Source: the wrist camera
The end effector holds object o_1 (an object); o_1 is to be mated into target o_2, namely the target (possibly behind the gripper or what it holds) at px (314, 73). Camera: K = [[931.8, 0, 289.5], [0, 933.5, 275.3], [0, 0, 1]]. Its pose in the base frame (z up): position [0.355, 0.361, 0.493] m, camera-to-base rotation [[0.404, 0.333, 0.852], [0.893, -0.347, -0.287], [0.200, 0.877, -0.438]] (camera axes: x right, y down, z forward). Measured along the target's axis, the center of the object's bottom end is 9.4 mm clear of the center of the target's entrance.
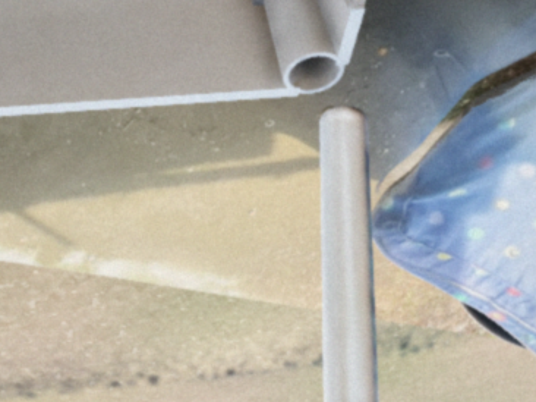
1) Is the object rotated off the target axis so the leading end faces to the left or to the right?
Right
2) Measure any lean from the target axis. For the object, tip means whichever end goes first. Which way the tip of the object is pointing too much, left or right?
It points too much to the right.
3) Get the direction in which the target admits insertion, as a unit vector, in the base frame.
[0.00, 0.00, -1.00]
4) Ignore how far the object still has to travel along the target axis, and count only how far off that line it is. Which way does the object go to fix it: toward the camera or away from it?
Toward the camera, 13 mm.
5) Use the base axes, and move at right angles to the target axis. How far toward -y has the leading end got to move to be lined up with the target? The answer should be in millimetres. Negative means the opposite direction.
2
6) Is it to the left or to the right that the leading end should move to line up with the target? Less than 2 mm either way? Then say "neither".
Left
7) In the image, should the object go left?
Yes
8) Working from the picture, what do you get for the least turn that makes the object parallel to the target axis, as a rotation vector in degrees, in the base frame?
[-11, 4, 0]
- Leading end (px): (343, 119)
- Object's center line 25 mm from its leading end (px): (345, 192)
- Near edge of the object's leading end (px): (340, 105)
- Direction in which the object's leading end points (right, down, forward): [0.00, -0.90, 0.43]
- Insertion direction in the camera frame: [-0.20, -0.88, 0.44]
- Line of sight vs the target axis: 53 deg
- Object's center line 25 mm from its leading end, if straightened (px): (363, 189)
